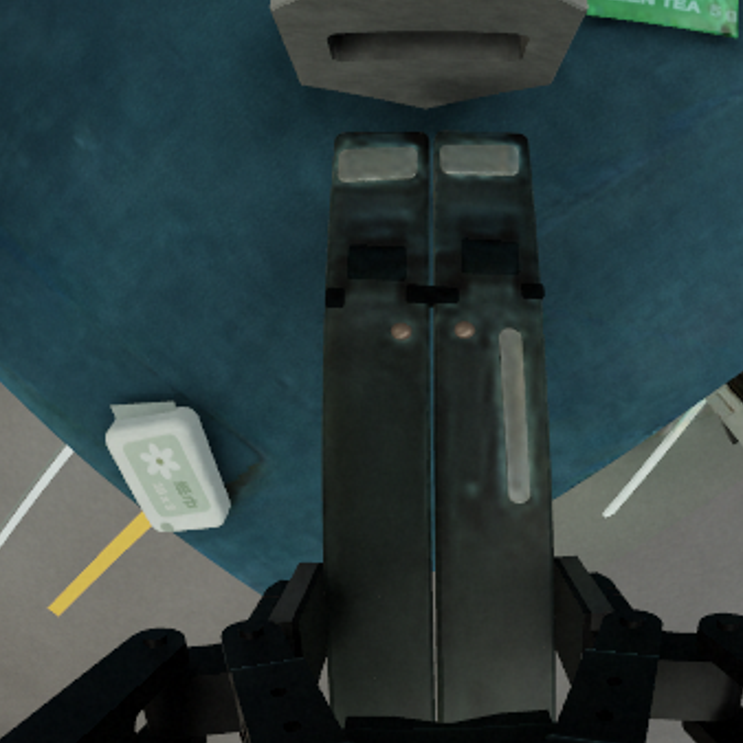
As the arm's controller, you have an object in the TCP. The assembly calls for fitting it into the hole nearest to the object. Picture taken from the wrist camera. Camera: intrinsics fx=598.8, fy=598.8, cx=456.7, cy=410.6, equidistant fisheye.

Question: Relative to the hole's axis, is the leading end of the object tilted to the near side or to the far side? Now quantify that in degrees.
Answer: 13.8° to the far side
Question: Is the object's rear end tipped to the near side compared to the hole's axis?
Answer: Yes
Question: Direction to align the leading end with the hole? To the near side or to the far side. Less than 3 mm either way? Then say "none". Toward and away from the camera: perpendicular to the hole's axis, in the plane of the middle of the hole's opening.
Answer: Near side
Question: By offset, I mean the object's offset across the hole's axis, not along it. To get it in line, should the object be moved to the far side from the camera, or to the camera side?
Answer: To the camera side, 13.2 mm.
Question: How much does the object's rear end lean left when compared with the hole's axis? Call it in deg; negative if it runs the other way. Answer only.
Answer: +0.6
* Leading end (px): (431, 142)
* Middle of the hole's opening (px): (427, 45)
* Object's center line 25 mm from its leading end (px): (431, 212)
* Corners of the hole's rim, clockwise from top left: (325, 34), (530, 34), (521, 62), (333, 62)
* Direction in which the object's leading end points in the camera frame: [-0.01, -0.99, 0.16]
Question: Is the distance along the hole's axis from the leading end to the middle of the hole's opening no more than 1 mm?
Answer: No
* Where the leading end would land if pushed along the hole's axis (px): (431, 65)
